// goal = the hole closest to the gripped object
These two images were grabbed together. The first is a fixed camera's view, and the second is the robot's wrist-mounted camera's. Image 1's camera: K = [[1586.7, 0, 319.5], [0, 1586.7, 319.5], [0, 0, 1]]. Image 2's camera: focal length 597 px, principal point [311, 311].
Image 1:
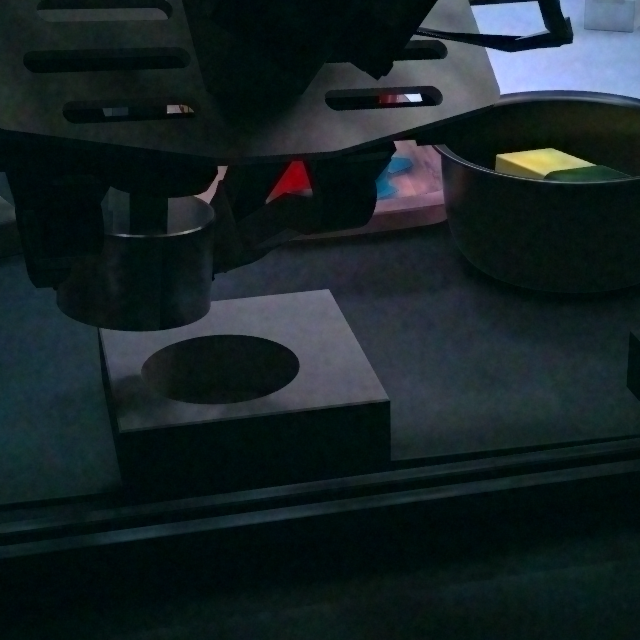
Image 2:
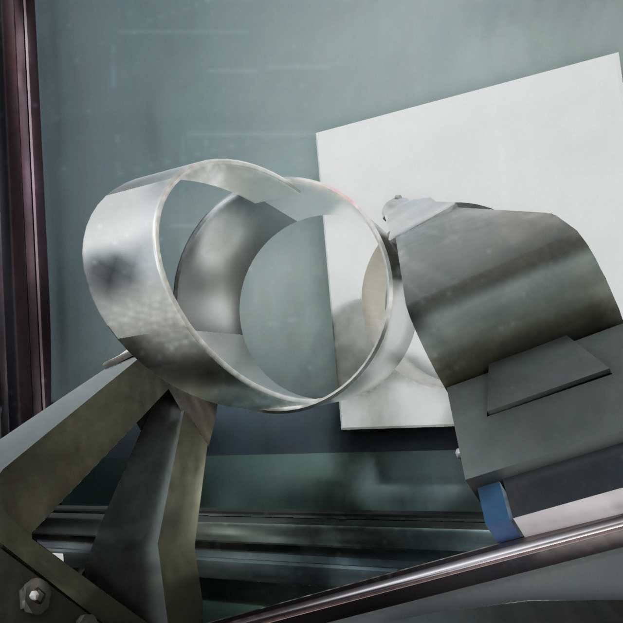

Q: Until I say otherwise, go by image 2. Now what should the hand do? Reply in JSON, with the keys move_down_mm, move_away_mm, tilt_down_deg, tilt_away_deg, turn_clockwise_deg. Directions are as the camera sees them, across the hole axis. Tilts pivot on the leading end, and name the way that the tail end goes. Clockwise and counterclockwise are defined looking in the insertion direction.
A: {"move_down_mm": -9.4, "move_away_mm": -25.5, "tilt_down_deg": 3, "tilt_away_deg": 5, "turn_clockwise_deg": 0}
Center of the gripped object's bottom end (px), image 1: [134, 301]
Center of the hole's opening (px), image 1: [220, 367]
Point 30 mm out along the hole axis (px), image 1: [215, 285]
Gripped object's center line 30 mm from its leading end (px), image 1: [136, 214]
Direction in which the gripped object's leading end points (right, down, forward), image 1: [-0.07, 0.92, 0.37]
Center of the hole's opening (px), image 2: [449, 295]
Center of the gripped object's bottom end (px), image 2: [322, 306]
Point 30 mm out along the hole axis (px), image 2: [421, 287]
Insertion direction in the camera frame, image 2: [0.43, 0.05, 0.90]
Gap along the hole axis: 27.9 mm
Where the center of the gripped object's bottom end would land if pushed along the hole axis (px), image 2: [360, 311]
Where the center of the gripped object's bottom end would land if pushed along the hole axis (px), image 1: [140, 378]
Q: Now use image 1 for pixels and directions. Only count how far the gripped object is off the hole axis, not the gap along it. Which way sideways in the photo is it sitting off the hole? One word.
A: left
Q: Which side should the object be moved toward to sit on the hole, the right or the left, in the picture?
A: right
